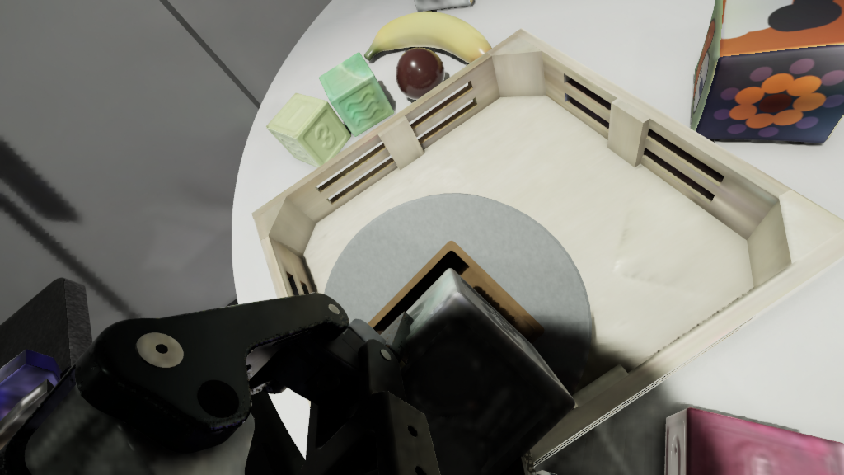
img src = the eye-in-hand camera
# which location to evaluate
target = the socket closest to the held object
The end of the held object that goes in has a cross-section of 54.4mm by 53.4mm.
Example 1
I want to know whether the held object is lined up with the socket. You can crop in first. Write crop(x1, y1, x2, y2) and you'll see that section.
crop(280, 140, 600, 460)
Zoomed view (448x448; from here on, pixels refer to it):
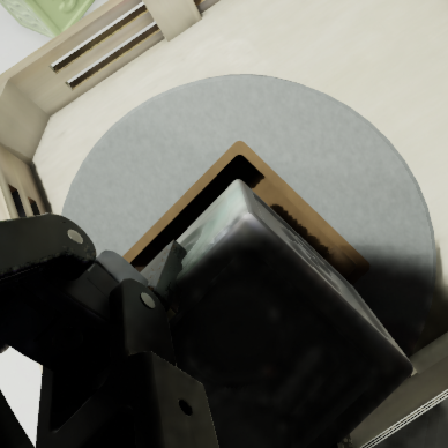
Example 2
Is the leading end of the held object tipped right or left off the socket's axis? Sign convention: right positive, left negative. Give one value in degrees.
-3.7
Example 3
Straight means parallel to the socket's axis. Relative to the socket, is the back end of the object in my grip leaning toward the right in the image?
Yes
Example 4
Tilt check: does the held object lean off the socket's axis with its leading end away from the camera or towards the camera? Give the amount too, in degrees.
away, 4.0°
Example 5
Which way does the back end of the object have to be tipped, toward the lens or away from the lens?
Away from the lens
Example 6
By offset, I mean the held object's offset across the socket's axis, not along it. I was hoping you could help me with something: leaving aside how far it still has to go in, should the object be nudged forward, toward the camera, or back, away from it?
forward
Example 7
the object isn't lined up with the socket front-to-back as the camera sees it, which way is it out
back, away from the camera
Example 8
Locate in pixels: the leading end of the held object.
[238, 291]
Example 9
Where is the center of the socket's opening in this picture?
[240, 265]
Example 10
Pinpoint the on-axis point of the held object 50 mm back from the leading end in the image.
[249, 366]
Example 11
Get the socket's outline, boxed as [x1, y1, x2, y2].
[127, 152, 358, 373]
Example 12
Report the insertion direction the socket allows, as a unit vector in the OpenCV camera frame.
[0.09, -0.13, 0.99]
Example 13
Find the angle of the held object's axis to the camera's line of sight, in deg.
19.8°
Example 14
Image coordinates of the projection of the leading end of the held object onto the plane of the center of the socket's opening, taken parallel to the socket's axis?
[239, 279]
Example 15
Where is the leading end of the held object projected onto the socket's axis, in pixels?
[239, 277]
